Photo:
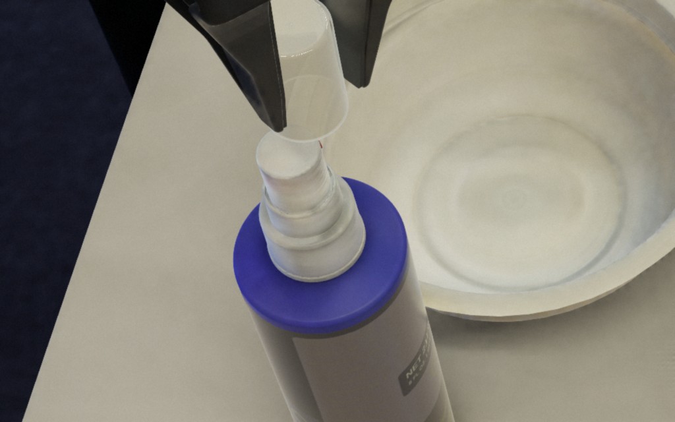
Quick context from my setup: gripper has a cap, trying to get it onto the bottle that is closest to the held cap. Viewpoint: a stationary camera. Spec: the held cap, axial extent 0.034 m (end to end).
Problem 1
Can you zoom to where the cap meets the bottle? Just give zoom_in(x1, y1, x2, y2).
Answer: zoom_in(150, 0, 410, 260)
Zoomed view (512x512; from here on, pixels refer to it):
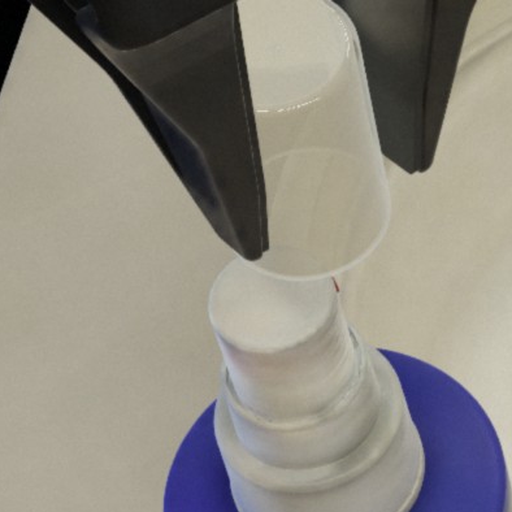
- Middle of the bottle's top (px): (270, 295)
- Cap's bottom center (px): (307, 213)
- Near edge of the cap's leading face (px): (328, 277)
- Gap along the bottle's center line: 12.6 mm
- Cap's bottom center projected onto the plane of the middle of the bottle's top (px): (324, 267)
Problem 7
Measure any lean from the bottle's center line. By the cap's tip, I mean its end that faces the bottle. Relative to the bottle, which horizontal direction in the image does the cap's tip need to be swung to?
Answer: Right
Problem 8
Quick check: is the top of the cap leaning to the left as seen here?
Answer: No.
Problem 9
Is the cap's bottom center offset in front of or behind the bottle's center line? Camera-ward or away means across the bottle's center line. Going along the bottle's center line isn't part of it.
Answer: Behind
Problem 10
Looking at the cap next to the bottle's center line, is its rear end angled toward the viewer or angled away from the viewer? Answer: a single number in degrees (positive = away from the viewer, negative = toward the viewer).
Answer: +1
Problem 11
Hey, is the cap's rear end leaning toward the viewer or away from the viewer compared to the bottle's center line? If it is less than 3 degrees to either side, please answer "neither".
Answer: neither
